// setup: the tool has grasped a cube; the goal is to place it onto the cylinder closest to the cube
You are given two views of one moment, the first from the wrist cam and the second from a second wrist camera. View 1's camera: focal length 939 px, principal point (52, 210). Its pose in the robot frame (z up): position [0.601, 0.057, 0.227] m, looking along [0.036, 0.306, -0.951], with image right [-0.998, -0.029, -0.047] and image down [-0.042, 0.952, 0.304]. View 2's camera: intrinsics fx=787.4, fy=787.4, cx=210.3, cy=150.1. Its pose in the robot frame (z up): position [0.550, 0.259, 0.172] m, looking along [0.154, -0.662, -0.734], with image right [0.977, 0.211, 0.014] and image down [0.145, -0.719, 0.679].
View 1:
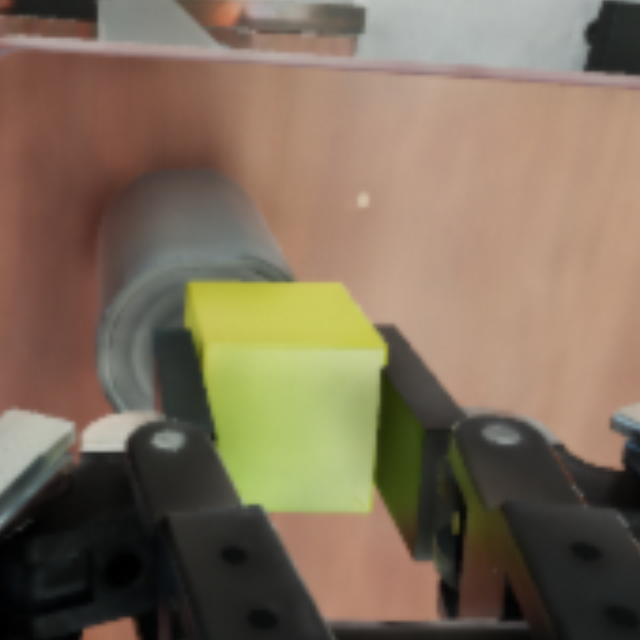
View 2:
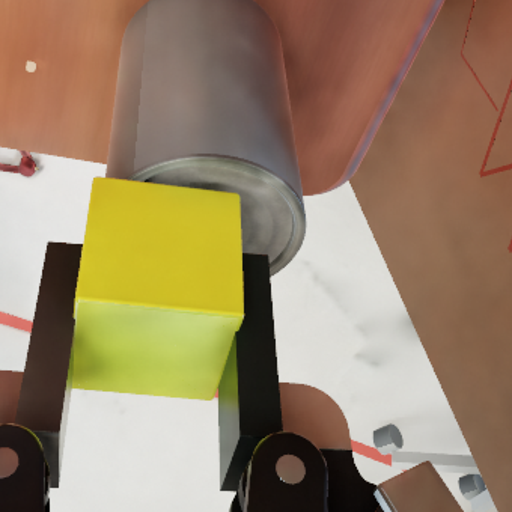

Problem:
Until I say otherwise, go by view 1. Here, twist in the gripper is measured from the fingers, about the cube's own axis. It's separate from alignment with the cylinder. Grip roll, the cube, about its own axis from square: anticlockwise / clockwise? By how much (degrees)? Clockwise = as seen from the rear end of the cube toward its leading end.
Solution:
2° clockwise
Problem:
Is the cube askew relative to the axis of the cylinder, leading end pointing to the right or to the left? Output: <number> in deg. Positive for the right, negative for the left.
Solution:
-1
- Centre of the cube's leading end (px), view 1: (259, 355)
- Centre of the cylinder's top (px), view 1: (208, 354)
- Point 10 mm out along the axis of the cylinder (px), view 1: (214, 379)
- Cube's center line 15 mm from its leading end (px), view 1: (274, 392)
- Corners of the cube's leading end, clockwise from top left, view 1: (185, 279), (342, 281), (329, 428), (180, 426)
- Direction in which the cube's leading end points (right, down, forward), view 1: [0.04, -0.27, 0.96]
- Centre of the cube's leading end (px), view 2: (157, 232)
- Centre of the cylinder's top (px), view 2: (203, 229)
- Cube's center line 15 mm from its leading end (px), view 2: (154, 292)
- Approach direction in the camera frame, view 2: [-0.01, -0.68, 0.73]
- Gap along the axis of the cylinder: 1.4 mm
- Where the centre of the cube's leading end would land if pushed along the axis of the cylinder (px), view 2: (158, 226)
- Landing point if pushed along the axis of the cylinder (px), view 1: (257, 352)
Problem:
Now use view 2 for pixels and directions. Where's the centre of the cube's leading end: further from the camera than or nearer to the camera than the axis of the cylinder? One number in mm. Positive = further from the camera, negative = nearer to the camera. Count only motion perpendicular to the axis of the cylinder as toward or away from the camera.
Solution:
-0.7
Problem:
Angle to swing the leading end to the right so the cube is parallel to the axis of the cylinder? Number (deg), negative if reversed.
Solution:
-1
